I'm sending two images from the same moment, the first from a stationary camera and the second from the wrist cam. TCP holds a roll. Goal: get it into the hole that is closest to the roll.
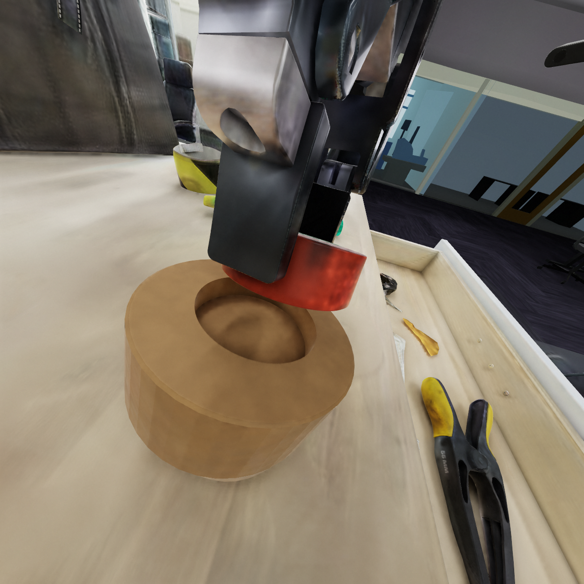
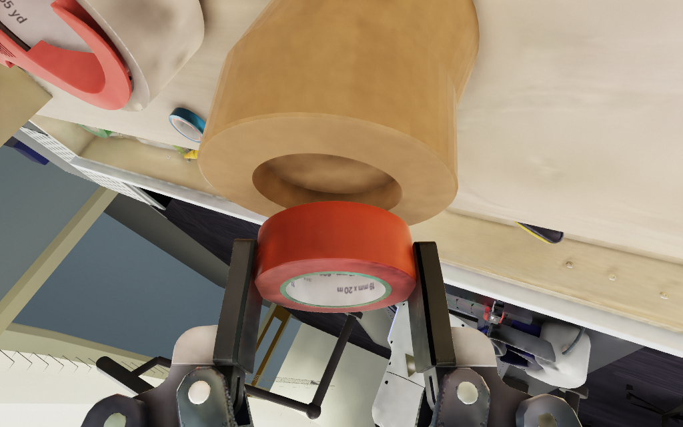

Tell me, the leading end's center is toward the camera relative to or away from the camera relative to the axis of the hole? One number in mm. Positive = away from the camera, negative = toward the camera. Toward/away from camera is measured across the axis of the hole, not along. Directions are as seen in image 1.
+3.4
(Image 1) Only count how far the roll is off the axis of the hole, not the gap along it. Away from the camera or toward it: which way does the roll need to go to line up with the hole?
toward
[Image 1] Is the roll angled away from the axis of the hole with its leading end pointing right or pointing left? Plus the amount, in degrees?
right, 7°
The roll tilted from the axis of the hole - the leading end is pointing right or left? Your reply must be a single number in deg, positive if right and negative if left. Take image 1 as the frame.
+7
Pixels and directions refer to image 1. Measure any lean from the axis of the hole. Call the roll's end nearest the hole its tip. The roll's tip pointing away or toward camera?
toward
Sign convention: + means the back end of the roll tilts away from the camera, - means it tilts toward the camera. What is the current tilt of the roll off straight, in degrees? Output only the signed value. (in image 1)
+9
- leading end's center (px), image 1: (287, 280)
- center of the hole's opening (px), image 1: (262, 310)
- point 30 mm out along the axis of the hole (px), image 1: (289, 248)
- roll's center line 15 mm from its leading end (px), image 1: (298, 244)
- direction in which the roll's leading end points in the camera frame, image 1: [-0.30, 0.90, 0.31]
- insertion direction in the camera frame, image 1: [-0.40, 0.80, 0.44]
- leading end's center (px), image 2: (334, 239)
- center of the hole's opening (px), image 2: (327, 191)
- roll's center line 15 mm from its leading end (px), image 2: (334, 280)
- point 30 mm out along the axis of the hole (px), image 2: (317, 273)
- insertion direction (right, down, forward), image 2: [0.10, -0.93, 0.36]
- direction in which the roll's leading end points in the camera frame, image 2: [-0.01, -0.86, 0.51]
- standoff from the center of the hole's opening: 16.7 mm
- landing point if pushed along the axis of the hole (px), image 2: (339, 196)
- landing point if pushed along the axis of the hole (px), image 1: (273, 310)
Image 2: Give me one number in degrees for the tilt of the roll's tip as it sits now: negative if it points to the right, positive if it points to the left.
+6°
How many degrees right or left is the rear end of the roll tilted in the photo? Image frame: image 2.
6° right.
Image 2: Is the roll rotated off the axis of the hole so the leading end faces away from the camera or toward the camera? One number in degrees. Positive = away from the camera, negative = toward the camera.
+10
